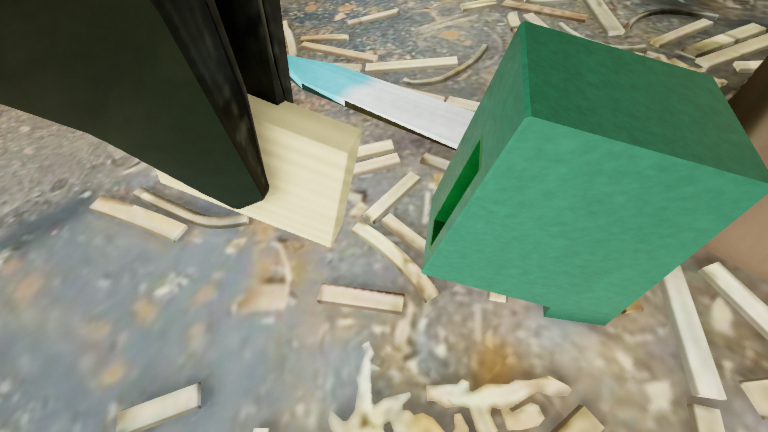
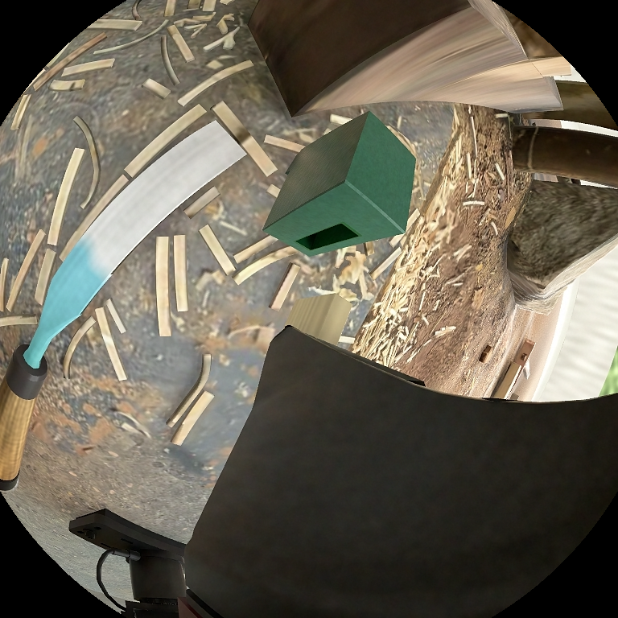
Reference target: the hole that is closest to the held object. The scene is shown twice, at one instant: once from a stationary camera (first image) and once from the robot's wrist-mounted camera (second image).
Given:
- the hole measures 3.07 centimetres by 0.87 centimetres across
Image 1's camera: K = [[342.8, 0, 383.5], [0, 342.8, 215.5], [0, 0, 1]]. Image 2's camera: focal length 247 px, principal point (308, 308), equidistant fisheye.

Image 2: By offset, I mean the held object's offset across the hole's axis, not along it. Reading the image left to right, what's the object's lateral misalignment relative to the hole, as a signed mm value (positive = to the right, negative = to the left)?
+6 mm
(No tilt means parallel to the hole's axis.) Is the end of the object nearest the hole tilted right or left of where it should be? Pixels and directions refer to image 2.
right
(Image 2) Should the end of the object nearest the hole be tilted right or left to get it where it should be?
left
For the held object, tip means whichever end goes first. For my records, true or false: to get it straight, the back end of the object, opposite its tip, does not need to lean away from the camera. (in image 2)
False
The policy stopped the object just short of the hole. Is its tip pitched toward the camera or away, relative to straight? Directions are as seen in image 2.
Its tip is pitched away from the camera.
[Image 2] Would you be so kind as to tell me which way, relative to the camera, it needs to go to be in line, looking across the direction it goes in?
Toward the camera
